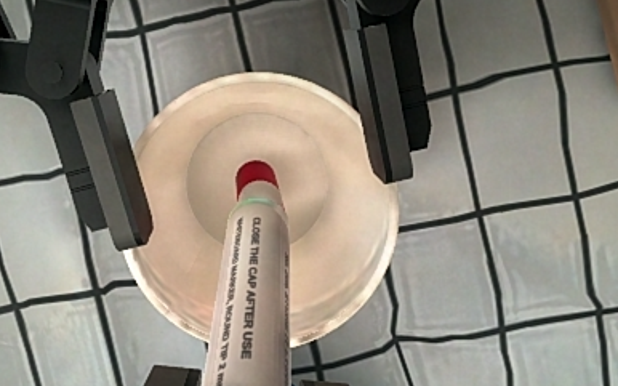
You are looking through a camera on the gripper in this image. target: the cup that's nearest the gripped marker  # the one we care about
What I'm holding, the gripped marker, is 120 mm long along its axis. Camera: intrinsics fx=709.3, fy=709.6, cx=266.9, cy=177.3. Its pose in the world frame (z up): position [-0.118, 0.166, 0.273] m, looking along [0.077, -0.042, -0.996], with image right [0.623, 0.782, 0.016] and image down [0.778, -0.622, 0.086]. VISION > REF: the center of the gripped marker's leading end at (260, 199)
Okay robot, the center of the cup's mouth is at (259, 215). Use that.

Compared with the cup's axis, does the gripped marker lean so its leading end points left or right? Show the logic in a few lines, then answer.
Leading end at (260, 199)
50 mm back along its center line: (251, 314)
If it were straight, that would be at (262, 229)
The difference has a component of 10.2 px left
At about 5.14 px/mm, that's 10.2 / 5.14 = 2.0 mm
Its rear end leans asin(2.0 / 50) = 2° that way, so its leading end points right
So: Right
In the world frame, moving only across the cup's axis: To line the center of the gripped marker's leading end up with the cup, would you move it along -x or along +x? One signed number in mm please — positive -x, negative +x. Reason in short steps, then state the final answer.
Move right ≈ -0.4 mm, along [0.62, 0.78, 0.00]
Move down in the image ≈ 4.7 mm, along [0.78, -0.62, 0.00]
x: -0.4 × 0.62 + 4.7 × 0.78 = 3.4 mm
So: -3.4
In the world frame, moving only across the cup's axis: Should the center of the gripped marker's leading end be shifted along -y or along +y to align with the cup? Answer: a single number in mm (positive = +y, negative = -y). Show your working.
Move right ≈ -0.4 mm, along [0.62, 0.78, 0.00]
Move down in the image ≈ 4.7 mm, along [0.78, -0.62, 0.00]
y: -0.4 × 0.78 + 4.7 × -0.62 = -3.2 mm
So: -3.2
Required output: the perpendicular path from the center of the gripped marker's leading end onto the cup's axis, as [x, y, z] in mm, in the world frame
[3.4, -3.2, 0.0]
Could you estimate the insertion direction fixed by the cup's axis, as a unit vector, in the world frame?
[0.00, 0.00, -1.00]
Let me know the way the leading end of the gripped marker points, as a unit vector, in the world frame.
[-0.25, 0.25, -0.94]
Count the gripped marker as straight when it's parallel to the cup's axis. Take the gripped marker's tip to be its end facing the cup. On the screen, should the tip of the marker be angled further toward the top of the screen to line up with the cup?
No
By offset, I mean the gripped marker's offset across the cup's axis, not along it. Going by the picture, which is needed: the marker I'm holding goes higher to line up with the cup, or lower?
lower
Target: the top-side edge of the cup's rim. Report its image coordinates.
(258, 82)
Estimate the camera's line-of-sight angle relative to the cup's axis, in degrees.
8°
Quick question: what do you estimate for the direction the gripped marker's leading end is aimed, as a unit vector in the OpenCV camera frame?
[0.03, -0.43, 0.90]
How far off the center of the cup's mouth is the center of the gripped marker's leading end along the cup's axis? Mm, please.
Can't tell exactly when looking along the axis: about 0 to 12 mm. A look from the side would help.
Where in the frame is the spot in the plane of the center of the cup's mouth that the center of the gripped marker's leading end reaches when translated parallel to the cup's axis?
(260, 197)
